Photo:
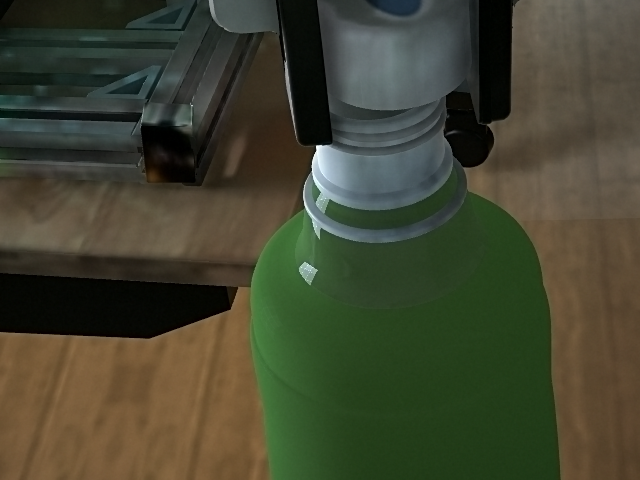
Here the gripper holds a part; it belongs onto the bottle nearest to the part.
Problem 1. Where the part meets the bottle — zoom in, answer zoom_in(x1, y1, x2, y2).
zoom_in(180, 0, 510, 330)
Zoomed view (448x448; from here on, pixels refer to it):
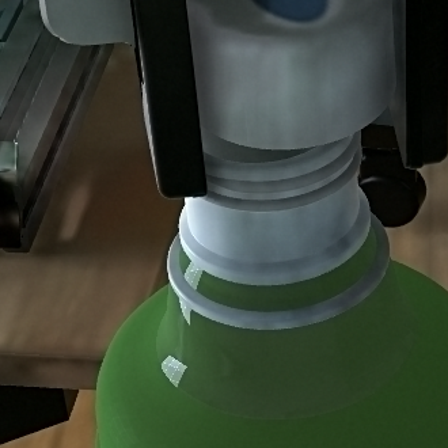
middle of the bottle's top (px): [263, 117]
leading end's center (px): [290, 86]
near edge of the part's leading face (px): [296, 149]
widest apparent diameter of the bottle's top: 179 px
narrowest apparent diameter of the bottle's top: 98 px
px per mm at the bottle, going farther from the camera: 3.8
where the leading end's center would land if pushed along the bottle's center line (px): [293, 119]
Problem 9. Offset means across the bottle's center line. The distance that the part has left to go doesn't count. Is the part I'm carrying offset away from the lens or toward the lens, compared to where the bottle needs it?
It's offset toward the lens.
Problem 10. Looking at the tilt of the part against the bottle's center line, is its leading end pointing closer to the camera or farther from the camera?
farther
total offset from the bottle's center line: 4.5 mm
